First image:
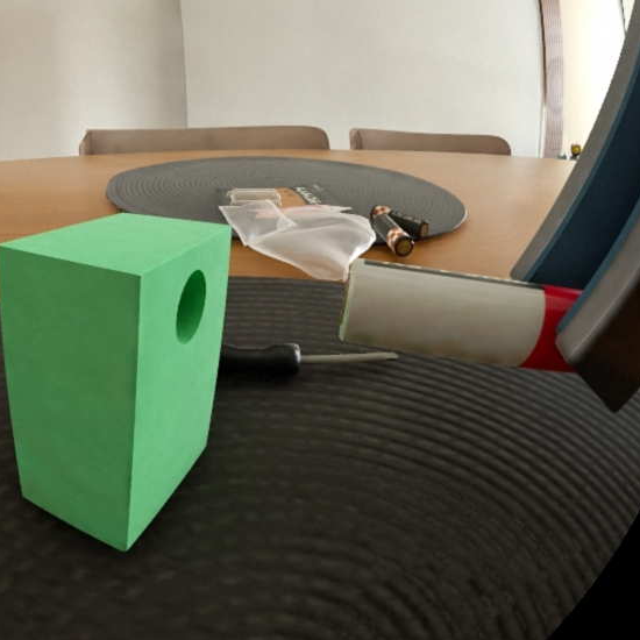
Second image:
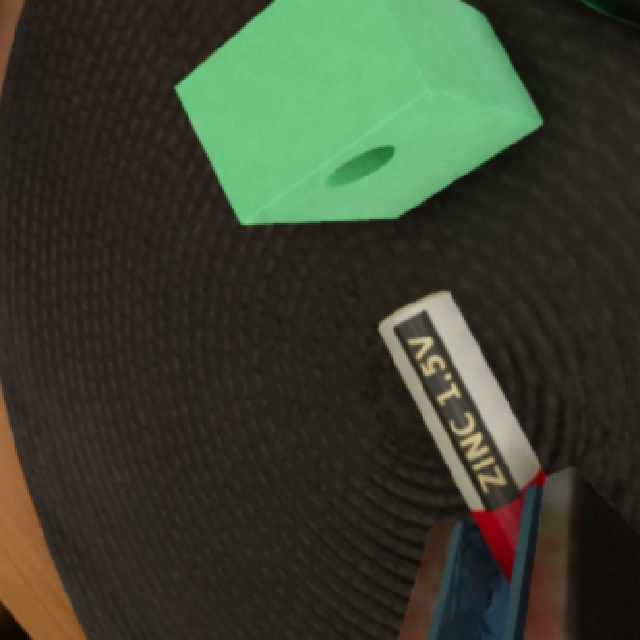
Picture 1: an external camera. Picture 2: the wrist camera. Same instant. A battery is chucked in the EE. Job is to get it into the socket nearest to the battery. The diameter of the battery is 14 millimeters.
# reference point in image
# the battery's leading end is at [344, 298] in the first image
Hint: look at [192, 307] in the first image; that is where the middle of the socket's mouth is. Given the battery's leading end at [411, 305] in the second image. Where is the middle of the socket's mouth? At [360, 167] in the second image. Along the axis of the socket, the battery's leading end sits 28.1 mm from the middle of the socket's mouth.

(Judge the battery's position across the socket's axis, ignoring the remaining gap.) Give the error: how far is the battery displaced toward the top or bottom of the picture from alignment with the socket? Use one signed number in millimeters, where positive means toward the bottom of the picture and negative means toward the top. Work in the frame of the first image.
-6.4 mm
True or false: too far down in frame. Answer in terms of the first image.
False
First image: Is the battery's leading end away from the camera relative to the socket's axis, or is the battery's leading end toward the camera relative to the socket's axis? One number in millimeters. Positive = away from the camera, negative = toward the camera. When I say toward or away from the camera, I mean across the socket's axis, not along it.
-2.8
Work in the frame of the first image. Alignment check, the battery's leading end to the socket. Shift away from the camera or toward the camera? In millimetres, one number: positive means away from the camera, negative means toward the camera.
+2.8
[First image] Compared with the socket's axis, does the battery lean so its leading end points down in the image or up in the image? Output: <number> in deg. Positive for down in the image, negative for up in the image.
-0.4
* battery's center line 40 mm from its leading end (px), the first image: [547, 328]
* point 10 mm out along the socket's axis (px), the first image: [241, 317]
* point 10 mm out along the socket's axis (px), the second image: [384, 213]
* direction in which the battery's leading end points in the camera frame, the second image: [-0.45, -0.88, 0.14]
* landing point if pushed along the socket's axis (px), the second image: [340, 166]
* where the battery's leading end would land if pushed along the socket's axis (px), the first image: [193, 273]
